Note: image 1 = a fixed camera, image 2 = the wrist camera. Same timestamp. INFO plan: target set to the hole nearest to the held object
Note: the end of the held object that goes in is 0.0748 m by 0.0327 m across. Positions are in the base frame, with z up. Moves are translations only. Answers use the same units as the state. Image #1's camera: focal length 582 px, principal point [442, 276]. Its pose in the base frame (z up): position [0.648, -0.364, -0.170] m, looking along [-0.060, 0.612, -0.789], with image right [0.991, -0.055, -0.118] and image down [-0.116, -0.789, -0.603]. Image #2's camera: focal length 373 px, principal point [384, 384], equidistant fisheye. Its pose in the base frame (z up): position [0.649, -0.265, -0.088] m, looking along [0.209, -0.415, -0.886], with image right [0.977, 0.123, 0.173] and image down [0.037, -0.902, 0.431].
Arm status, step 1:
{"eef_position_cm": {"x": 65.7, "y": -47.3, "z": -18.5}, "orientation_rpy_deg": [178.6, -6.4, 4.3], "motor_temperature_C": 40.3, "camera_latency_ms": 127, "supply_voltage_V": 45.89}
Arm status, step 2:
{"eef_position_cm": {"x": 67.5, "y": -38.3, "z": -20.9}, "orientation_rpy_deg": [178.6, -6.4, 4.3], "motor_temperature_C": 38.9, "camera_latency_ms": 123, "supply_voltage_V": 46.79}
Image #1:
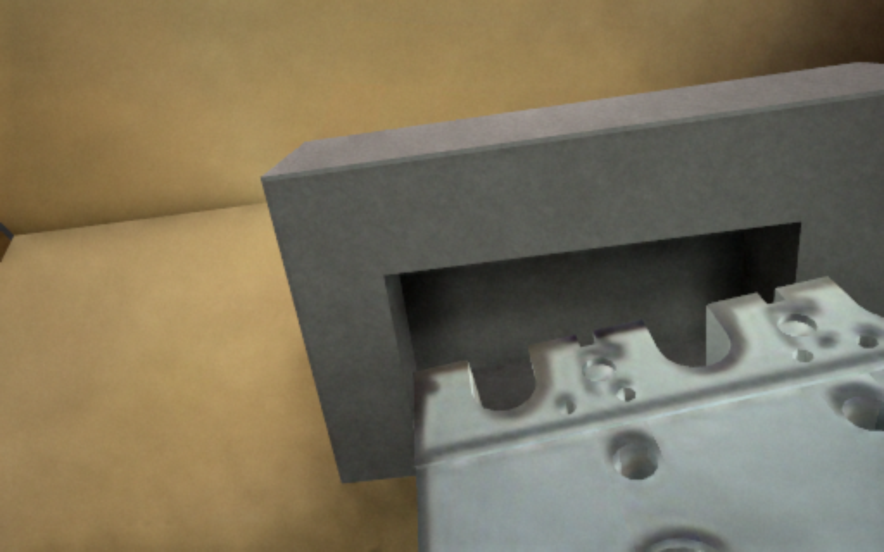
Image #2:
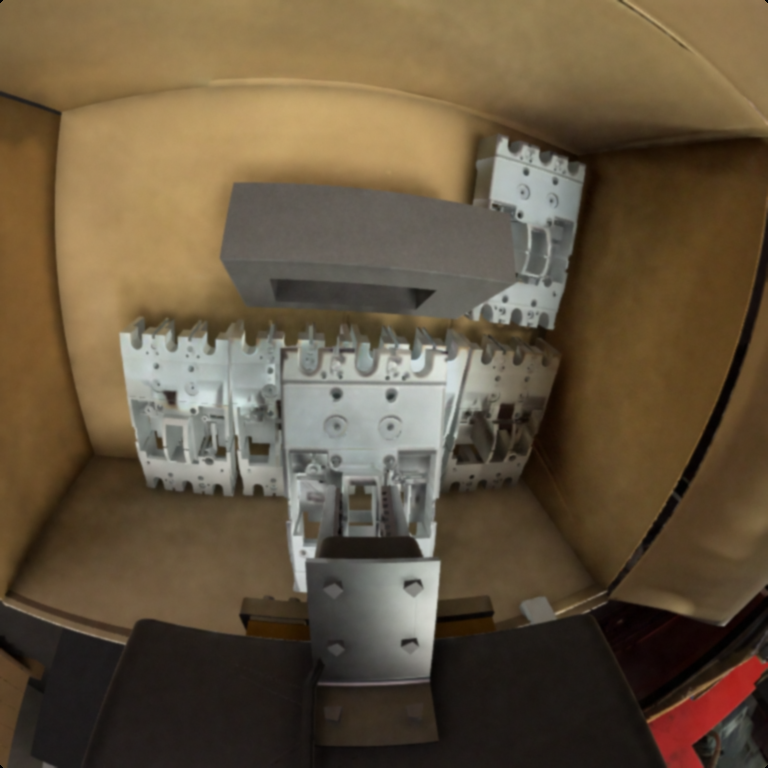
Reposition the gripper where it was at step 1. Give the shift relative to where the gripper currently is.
{"x": -1.8, "y": -9.0, "z": 2.4}
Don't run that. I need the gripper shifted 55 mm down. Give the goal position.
{"x": 67.5, "y": -38.3, "z": -26.4}
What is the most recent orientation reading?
[178.6, -6.4, 4.3]
